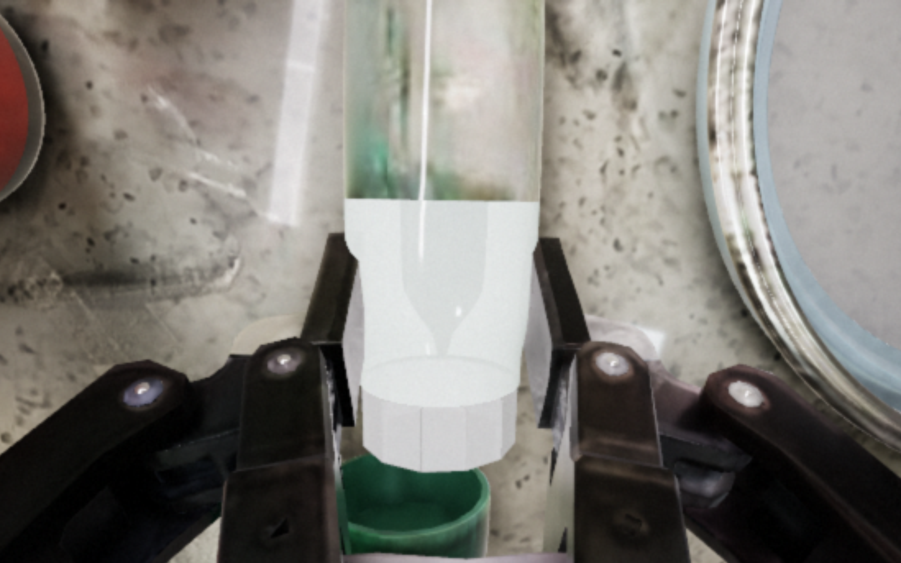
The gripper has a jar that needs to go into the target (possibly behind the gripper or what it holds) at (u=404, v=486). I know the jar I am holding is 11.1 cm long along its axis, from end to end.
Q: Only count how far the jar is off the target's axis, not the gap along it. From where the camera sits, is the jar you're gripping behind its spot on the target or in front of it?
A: Behind
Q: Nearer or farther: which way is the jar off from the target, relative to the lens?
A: Farther
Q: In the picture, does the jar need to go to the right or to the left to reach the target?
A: It needs to go to the left.
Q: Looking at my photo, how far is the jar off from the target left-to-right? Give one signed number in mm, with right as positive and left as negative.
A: +8 mm
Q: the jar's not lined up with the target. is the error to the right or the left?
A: to the right
